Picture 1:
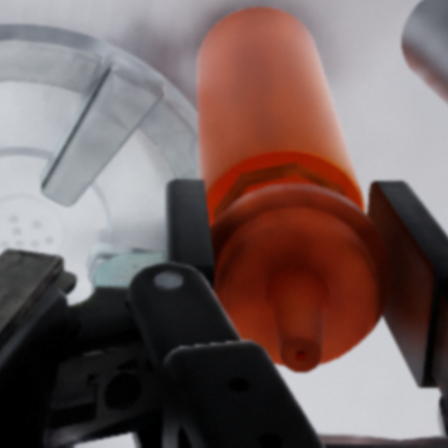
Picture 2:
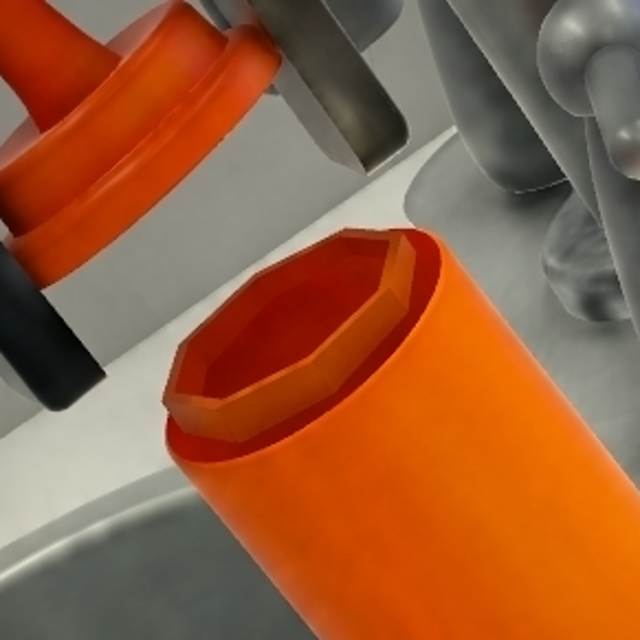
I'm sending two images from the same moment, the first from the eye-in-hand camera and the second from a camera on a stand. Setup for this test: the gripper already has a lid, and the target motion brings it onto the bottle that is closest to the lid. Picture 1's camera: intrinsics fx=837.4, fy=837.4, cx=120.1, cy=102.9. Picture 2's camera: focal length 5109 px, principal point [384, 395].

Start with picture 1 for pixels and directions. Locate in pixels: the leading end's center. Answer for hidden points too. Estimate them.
[292, 269]
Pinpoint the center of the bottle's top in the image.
[283, 229]
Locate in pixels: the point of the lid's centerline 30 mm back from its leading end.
[312, 350]
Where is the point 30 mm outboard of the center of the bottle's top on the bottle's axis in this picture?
[311, 324]
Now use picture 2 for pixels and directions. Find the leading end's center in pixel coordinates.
[157, 177]
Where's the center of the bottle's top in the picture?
[280, 317]
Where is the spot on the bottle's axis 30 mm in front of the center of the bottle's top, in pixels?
[116, 84]
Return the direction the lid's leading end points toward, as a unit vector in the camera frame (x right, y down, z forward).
[0.65, 0.74, 0.19]
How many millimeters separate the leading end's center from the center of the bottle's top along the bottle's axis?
18.5 mm
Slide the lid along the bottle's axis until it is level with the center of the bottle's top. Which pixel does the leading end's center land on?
[257, 319]
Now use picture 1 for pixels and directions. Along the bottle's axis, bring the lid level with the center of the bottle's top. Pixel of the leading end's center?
[277, 216]
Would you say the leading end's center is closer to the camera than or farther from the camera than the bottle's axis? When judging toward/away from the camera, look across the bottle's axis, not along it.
Closer
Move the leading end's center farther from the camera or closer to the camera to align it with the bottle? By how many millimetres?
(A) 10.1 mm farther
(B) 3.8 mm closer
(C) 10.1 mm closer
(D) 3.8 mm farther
D
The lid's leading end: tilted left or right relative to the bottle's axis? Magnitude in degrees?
Right, 1 deg
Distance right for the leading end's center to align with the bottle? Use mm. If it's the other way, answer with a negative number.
0.5
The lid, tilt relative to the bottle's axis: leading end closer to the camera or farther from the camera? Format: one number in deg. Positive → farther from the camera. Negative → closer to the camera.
13
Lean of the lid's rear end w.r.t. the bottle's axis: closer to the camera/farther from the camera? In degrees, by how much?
Closer, 13 deg
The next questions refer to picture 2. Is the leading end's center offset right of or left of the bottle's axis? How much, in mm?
Left, 2.0 mm
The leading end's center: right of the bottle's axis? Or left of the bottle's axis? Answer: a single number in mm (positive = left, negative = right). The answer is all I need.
2.0
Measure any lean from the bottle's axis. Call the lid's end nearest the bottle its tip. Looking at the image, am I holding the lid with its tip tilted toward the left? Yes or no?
No
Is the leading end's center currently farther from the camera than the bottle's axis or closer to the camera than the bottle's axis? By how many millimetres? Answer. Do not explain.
Farther, 3.3 mm
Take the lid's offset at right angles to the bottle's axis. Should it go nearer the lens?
Yes
